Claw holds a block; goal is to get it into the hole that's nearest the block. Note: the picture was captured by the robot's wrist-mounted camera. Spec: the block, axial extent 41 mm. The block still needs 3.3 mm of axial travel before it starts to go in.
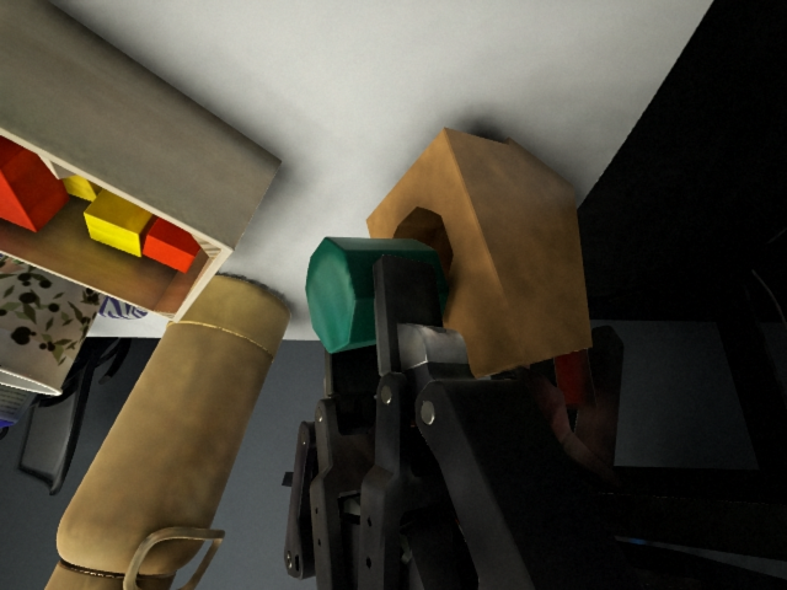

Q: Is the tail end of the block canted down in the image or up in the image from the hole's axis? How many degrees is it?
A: 1° down
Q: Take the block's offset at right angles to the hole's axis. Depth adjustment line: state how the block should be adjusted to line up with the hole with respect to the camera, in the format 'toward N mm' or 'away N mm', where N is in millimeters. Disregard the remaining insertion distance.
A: away 3.0 mm
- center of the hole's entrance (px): (417, 256)
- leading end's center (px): (416, 289)
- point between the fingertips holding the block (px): (374, 283)
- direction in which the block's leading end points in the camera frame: [0.82, -0.06, 0.57]
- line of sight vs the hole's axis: 52°
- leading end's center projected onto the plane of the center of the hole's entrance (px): (422, 288)
